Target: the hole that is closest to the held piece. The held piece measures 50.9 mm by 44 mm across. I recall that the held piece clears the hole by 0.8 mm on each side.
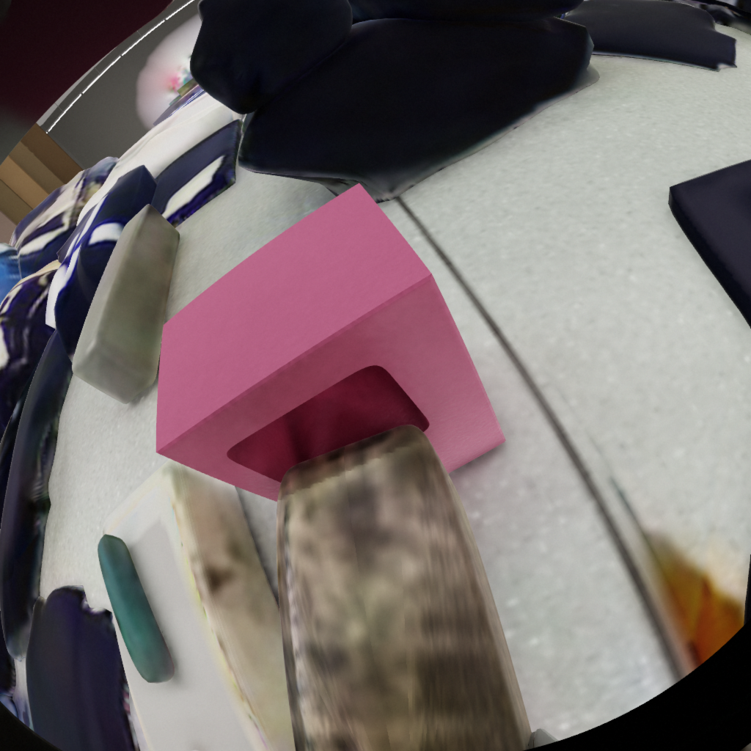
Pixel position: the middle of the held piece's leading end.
(368, 467)

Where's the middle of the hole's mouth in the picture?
(334, 441)

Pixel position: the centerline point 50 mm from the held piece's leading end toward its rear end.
(396, 615)

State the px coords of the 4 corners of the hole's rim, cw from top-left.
(218, 454), (377, 358), (434, 426), (307, 493)

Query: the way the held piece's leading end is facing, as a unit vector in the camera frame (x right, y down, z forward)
[-0.16, -0.69, 0.70]

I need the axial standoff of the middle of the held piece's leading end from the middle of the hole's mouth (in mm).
3.8 mm

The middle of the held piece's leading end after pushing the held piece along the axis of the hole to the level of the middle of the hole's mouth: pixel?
(364, 458)

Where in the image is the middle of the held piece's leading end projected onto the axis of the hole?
(338, 451)

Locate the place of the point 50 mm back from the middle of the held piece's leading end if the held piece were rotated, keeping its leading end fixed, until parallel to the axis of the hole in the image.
(422, 610)

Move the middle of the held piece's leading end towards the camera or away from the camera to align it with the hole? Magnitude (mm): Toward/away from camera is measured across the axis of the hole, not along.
Towards, 17.0 mm

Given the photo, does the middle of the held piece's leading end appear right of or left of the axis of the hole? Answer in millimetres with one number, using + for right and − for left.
7.4

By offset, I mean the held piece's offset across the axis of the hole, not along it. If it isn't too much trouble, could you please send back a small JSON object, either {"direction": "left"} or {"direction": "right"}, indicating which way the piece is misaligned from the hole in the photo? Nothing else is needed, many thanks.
{"direction": "right"}

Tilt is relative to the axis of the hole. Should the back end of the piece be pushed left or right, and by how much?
Right, 8.2°

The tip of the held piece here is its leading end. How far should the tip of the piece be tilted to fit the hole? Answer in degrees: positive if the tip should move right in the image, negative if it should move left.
-8.2°

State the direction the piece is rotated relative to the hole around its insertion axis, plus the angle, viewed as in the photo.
clockwise, 5.4°

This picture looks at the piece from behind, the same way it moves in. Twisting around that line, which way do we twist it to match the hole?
Counterclockwise.

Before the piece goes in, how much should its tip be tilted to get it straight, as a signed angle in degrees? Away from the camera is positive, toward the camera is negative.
-6.4°

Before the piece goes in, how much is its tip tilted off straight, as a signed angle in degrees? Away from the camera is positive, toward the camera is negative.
+6.4°

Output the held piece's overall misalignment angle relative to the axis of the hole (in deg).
10.3°
